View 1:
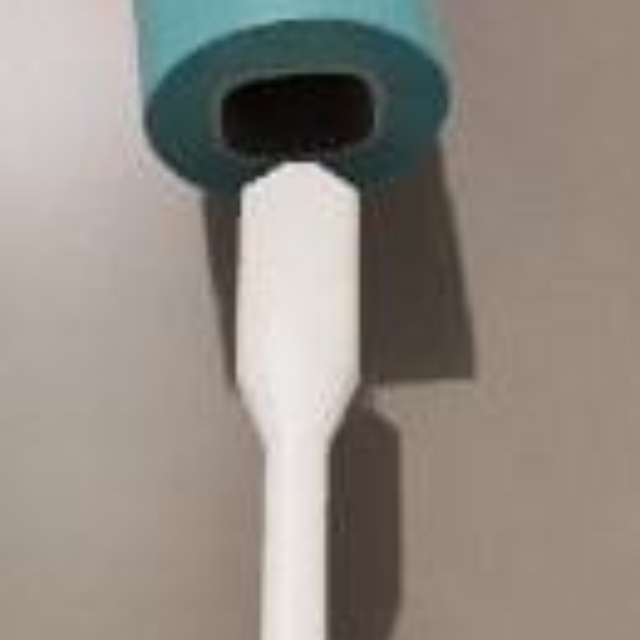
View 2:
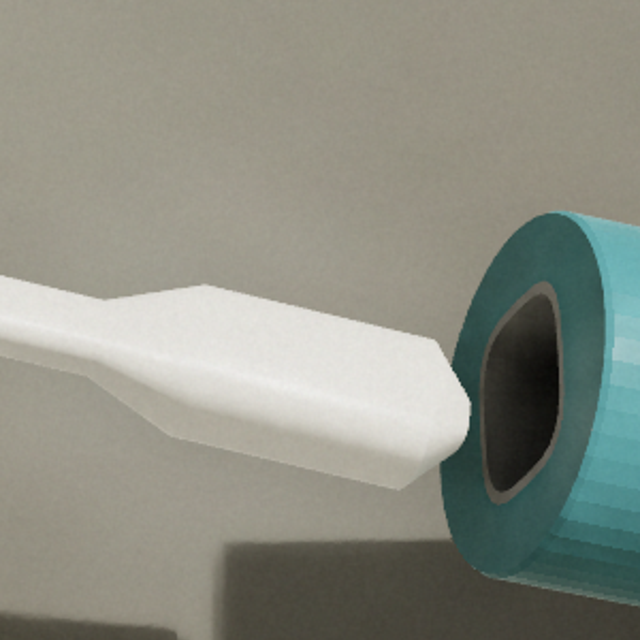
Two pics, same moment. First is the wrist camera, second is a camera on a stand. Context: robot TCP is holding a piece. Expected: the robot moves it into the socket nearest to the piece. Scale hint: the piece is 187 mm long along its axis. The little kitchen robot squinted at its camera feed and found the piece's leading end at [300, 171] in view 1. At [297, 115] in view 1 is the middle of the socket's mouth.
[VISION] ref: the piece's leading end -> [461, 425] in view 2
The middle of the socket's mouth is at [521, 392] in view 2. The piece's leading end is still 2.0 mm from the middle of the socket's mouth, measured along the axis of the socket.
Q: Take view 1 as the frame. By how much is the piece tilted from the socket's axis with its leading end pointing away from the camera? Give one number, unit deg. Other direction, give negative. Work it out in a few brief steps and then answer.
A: If it were straight, the piece would be seen about 53° from end-on
It's seen about 60° from end-on
Its back end leans 60 - 53 = 7° further from the camera, so its leading end points nearer to the camera
Final answer: -7
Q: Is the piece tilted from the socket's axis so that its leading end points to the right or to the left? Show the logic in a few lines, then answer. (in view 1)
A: Leading end at [300, 171]
30 mm back along its center line: [296, 429]
If it were straight, that would be at [332, 412]
The difference has a component of 38.4 px to the left
At about 10.34 px/mm, that's 38.4 / 10.34 = 3.7 mm
Its back end leans asin(3.7 / 30) = 7° that way, so its leading end points to the right
Final answer: right
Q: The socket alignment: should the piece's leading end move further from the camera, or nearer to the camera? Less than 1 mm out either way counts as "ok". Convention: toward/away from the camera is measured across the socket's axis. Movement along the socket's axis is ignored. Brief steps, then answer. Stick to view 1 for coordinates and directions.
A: View 1: leading end at [300, 171], socket at [297, 115]
View 2: leading end at [461, 425], socket at [521, 392]
Let g be the gap along the axis, d the offset away from view 1's camera, and s the offset to the right in view 1
s ≈ -0.5 mm
In view 1 it looks 6.0 mm out along the axis: 0.77 g + 0.63 d = 6.0
In view 2 it looks 3.7 mm across the axis (down is positive): 0.58 d + 0.82 s = 3.7
Solving: g = 2.0 mm, d = 7.1 mm
Final answer: nearer
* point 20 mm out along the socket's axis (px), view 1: [319, 271]
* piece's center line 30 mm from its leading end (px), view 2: [118, 343]
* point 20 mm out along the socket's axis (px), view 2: [302, 348]
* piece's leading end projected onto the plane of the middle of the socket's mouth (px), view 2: [482, 430]
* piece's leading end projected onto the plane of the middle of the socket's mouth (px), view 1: [298, 157]
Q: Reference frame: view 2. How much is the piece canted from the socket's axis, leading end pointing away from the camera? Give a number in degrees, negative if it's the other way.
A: -9
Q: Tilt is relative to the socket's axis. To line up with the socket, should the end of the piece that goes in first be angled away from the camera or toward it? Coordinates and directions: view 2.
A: away
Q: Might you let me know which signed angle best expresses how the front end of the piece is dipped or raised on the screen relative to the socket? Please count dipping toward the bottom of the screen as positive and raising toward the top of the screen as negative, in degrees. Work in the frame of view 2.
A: +2°
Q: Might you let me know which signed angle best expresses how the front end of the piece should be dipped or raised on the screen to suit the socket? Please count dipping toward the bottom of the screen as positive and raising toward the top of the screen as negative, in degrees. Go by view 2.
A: -2°
